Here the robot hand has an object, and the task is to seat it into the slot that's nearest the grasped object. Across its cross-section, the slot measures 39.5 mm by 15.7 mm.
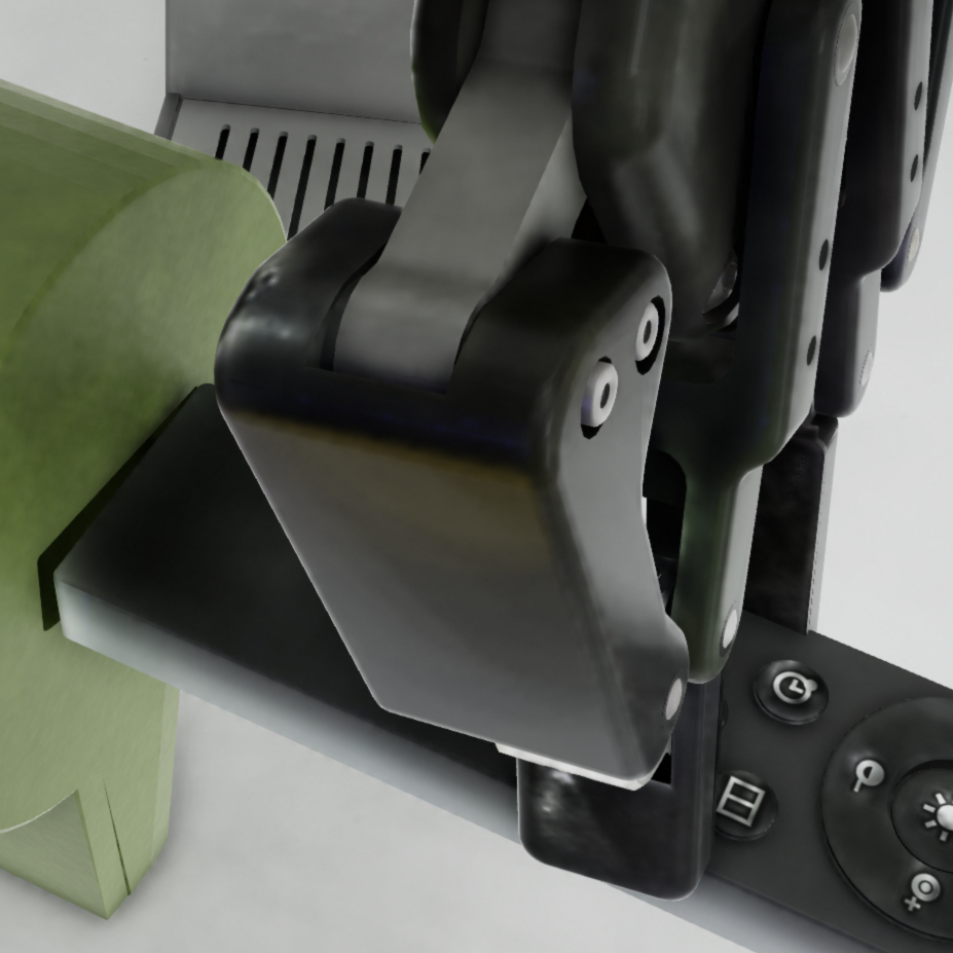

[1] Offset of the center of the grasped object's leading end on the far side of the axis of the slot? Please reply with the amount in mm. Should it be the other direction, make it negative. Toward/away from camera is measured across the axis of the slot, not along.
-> -1.7
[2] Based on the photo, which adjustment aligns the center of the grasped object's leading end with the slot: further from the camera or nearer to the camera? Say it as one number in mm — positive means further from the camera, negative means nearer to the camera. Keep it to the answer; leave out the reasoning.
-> 1.7
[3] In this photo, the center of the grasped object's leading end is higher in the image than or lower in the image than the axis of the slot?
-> higher
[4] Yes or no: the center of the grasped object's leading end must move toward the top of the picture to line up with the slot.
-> no
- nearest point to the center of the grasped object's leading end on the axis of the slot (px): (134, 514)
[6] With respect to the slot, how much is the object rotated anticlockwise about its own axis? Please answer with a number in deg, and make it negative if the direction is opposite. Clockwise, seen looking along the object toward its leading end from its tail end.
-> 7
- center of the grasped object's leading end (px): (131, 507)
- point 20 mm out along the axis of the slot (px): (251, 563)
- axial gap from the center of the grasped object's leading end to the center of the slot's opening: 1.8 mm
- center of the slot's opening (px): (123, 509)
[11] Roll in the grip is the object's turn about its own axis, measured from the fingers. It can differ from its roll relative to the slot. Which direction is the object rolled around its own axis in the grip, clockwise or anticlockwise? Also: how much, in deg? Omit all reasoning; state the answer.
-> anticlockwise, 10°
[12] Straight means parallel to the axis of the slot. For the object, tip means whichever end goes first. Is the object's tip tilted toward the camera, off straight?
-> Yes.
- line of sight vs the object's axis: 69°
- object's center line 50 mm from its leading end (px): (465, 654)
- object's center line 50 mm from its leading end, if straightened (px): (464, 648)
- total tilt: 2°
